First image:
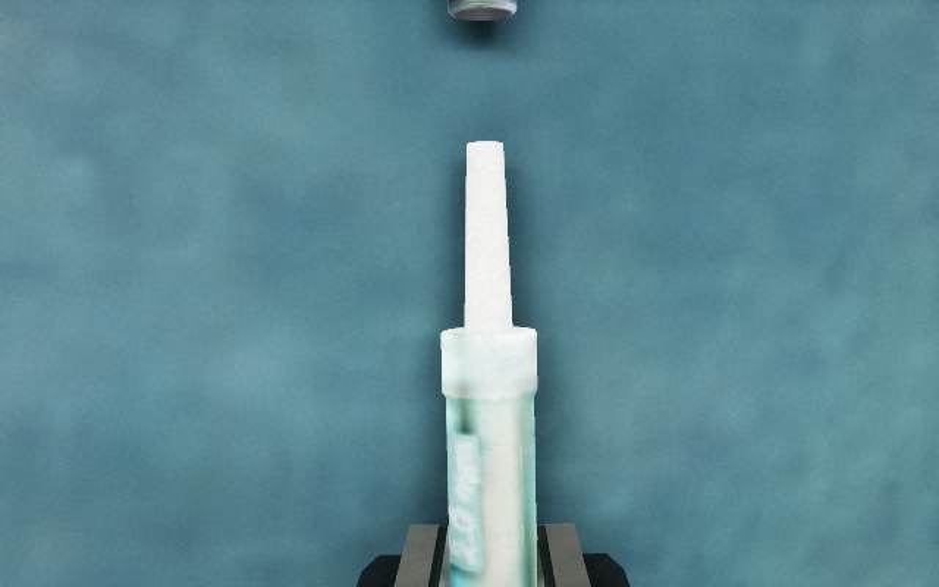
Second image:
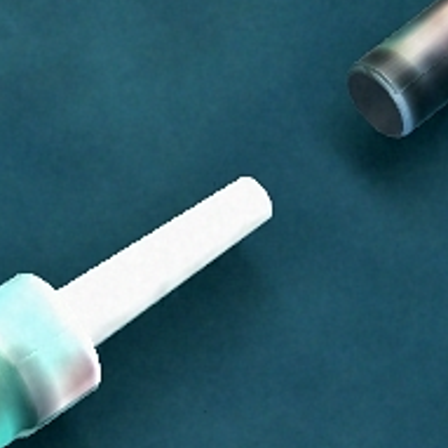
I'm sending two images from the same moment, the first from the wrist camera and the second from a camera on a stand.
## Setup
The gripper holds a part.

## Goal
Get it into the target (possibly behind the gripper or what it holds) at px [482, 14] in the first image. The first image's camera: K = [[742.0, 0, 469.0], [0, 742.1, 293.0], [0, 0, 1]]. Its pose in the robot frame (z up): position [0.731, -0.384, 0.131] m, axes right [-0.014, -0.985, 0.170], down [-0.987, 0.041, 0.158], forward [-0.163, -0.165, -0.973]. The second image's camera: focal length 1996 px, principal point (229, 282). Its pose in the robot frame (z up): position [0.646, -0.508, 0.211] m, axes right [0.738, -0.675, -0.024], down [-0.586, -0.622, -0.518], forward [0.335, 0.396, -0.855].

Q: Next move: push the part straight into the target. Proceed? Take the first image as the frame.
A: No. Tilt the part's tail end 7° farther from the camera, pivoting on its leading end. Then slide it straight in.
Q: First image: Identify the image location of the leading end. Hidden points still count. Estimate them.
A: (484, 144)
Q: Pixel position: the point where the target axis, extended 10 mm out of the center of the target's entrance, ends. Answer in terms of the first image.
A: (482, 79)
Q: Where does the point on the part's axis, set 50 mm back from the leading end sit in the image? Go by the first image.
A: (490, 444)
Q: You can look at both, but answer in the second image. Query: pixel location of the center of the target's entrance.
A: (374, 104)
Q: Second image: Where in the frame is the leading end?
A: (256, 197)
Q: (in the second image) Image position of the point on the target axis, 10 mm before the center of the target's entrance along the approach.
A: (316, 149)
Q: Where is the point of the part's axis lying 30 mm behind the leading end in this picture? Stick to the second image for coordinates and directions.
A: (63, 327)
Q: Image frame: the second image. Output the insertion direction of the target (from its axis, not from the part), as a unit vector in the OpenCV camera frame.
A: [0.74, -0.59, 0.33]
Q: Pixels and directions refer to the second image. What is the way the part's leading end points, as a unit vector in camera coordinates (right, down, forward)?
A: [0.74, -0.51, 0.43]
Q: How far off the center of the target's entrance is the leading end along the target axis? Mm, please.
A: 20.4 mm
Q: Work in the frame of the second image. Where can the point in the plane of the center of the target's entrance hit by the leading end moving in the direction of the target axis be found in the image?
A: (375, 104)
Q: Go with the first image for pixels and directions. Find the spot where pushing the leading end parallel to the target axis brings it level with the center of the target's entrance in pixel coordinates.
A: (483, 14)
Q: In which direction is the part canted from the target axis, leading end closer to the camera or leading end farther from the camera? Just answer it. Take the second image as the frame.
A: farther
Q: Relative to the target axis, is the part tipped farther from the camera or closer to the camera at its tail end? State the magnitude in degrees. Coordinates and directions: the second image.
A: closer, 6°
